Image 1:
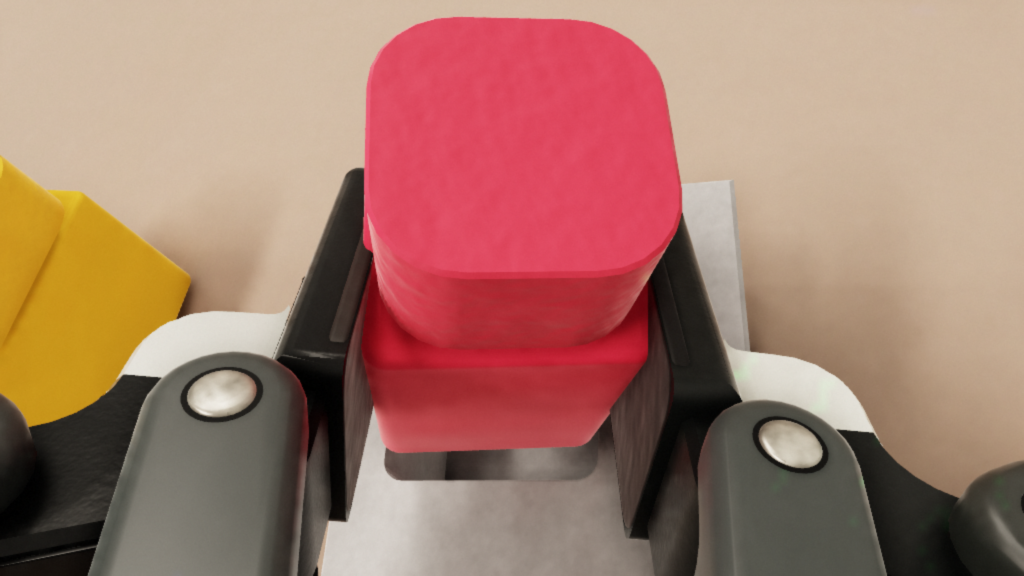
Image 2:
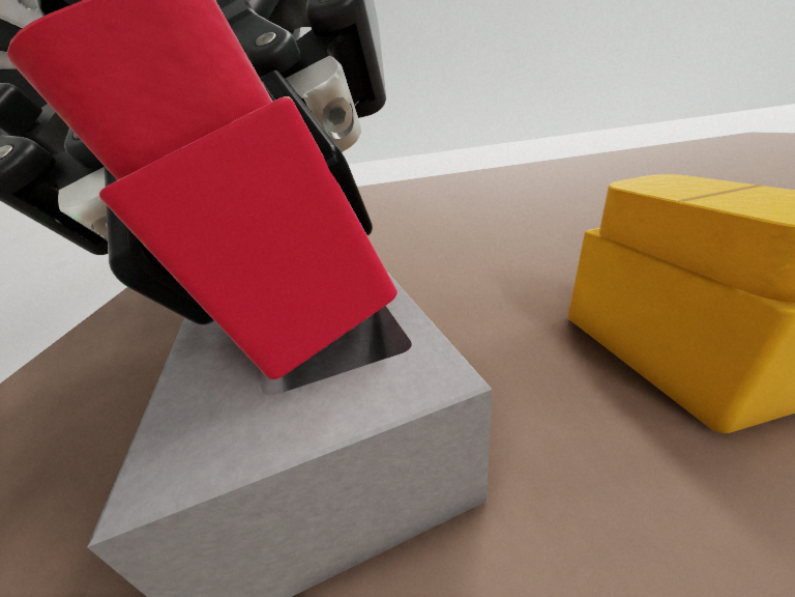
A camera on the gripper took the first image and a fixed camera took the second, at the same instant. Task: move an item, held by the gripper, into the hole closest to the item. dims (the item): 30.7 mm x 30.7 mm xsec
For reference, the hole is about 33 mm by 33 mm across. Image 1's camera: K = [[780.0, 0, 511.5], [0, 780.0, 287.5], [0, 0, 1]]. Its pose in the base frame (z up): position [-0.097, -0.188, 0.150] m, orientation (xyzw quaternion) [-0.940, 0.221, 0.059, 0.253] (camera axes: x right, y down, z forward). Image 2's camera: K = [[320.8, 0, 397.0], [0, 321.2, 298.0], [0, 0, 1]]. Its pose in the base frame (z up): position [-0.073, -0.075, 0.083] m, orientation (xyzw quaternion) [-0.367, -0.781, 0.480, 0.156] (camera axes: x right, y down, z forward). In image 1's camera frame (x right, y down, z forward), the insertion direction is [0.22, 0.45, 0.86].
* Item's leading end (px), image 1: (485, 348)
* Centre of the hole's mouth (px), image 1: (493, 375)
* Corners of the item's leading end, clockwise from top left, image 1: (382, 256), (577, 254), (595, 446), (380, 454)
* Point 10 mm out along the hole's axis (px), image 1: (476, 350)
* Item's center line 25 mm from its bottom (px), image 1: (497, 280)
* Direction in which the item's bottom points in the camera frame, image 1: [-0.09, 0.40, 0.91]
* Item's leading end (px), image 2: (322, 310)
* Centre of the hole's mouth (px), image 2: (329, 331)
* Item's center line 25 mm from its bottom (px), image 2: (254, 215)
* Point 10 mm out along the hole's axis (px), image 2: (320, 297)
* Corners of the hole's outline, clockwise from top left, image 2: (261, 318), (373, 288), (416, 348), (261, 399)
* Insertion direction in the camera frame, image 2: [0.11, 0.86, 0.49]
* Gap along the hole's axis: 7 mm
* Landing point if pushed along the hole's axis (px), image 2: (329, 335)
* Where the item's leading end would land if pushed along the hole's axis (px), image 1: (496, 365)
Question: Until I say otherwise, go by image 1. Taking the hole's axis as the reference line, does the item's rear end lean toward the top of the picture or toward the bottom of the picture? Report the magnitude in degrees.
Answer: Down, 4 degrees
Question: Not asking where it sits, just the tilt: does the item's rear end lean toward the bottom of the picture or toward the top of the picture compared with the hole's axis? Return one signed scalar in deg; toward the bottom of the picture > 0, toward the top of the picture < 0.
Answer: 4
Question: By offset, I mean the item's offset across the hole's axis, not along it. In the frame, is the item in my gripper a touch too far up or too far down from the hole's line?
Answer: up
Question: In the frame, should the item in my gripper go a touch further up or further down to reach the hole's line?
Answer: down
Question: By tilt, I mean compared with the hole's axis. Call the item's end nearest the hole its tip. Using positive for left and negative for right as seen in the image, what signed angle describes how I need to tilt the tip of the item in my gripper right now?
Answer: -18°
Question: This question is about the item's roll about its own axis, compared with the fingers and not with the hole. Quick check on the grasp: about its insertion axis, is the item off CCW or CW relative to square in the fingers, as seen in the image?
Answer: CCW
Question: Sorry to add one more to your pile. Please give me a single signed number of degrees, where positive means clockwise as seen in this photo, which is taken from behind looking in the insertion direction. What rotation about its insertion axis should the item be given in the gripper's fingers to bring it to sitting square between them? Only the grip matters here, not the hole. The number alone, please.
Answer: 7
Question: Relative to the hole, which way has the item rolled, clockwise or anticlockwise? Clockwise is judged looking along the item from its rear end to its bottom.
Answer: Anticlockwise
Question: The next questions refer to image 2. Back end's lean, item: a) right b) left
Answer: b
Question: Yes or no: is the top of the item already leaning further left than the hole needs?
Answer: yes
